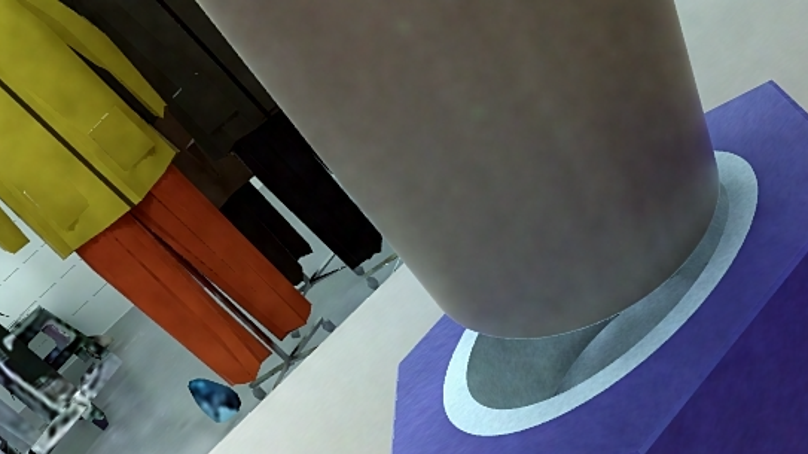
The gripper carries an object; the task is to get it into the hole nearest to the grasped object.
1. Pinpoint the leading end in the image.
(571, 226)

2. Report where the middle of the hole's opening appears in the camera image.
(590, 284)

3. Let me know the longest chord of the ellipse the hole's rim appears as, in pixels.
329 px

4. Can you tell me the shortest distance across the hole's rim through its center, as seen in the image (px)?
131 px

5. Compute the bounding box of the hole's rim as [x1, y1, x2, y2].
[466, 172, 729, 409]

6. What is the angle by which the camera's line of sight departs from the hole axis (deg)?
66.6°

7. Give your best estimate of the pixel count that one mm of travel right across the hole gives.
4.6

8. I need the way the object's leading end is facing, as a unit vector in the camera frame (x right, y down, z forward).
[0.37, 0.66, 0.66]

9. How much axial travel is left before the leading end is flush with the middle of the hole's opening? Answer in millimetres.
12.3 mm

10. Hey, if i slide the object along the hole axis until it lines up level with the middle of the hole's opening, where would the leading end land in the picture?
(605, 265)

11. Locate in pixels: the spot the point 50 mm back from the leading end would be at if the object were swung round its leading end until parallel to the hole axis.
(417, 45)

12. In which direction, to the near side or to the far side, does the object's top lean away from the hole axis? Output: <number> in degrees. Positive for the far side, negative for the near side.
-17.8

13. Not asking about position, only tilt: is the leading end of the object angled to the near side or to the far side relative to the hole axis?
Far side

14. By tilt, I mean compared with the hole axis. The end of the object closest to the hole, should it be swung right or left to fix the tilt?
It should be swung right.

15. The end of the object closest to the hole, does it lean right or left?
It leans left.

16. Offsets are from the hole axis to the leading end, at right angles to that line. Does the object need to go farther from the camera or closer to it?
Closer to the camera, by 2.6 mm.

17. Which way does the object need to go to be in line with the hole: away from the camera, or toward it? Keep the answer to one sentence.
It needs to go toward the camera.
